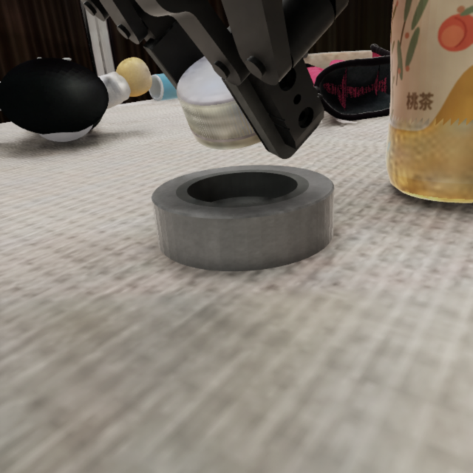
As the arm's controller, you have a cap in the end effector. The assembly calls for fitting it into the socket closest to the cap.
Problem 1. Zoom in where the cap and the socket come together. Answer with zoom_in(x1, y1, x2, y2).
zoom_in(190, 40, 390, 240)
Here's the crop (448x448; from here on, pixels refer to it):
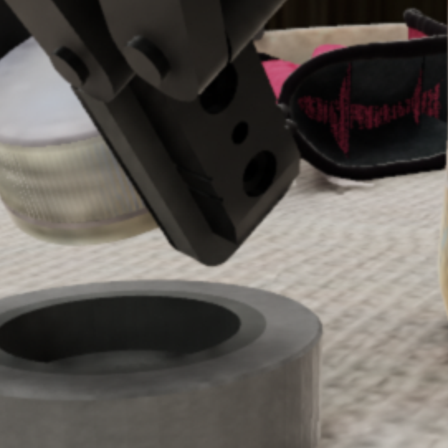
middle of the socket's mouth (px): (116, 326)
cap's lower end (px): (120, 166)
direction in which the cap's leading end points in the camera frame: [0.29, 0.64, 0.71]
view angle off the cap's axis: 58°
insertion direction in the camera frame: [0.06, 0.92, 0.38]
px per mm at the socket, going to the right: 5.9
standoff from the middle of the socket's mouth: 26.0 mm
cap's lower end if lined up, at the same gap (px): (107, 170)
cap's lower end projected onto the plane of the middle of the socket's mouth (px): (128, 320)
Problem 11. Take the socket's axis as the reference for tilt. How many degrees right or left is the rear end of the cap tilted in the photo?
13° left.
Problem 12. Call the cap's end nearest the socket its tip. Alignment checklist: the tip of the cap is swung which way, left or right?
right
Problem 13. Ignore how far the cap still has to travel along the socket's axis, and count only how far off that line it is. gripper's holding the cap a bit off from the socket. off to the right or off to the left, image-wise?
to the right
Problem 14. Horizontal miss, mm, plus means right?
2.2 mm
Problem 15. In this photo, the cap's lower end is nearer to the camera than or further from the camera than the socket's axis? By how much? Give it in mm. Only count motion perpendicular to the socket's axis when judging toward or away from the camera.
further, 3.6 mm
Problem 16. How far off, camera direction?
3.6 mm too far from the camera.
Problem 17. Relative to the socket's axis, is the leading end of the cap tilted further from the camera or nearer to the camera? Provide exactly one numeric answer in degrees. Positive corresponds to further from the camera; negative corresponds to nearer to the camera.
25
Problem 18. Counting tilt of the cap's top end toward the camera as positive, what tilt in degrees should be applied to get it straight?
-25°
